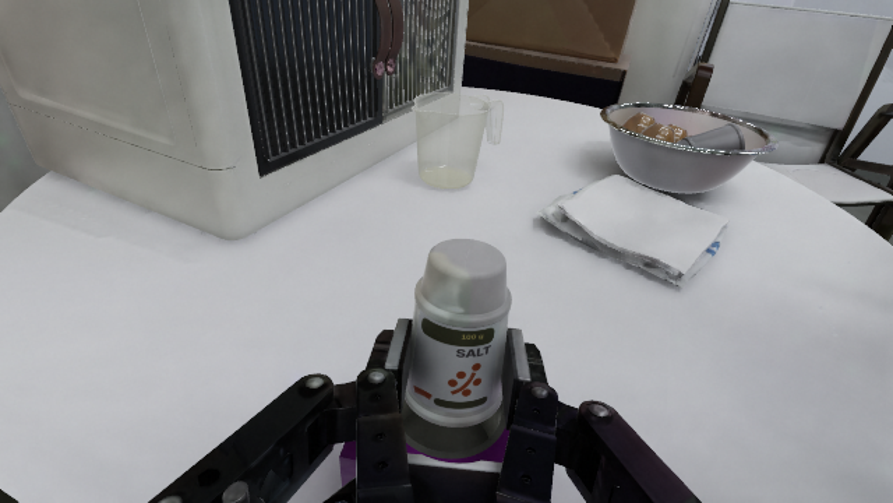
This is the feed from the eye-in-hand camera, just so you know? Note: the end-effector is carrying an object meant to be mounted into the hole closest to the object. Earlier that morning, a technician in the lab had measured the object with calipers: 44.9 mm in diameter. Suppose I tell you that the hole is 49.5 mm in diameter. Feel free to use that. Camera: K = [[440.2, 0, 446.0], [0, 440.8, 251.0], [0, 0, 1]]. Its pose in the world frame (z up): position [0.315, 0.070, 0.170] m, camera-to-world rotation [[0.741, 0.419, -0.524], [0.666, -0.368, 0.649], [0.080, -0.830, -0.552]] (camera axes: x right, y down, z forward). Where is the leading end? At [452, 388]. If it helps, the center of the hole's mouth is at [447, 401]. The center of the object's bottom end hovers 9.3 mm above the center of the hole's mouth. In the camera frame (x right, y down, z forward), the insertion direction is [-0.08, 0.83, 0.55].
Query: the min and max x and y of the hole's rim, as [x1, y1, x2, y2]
[393, 360, 502, 452]
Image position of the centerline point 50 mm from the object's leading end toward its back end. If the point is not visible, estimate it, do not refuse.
[463, 292]
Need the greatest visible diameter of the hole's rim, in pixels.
109 px
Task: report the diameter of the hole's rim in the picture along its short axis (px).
91 px
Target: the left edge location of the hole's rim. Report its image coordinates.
[394, 393]
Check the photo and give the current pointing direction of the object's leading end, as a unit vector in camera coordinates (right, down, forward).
[-0.08, 0.89, 0.45]
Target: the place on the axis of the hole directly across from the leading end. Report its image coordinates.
[449, 387]
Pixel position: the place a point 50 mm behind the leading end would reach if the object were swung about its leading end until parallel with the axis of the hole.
[463, 301]
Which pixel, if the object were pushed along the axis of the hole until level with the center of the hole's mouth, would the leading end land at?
[450, 401]
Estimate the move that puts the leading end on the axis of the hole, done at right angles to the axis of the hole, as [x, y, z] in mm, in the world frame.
[-0.9, -0.7, 0.0]
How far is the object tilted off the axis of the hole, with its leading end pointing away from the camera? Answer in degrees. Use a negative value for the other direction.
-6.7
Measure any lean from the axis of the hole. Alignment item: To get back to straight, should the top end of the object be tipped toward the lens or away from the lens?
The top end should be tipped 6.7° toward the lens.
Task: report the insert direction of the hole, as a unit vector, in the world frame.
[0.00, 0.00, -1.00]
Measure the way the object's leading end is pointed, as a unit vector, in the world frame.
[0.08, -0.09, -0.99]
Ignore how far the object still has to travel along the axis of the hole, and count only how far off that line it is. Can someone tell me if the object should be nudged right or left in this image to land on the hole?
It should be nudged left.
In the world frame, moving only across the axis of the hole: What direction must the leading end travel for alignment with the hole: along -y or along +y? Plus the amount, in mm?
-y, 0.7 mm
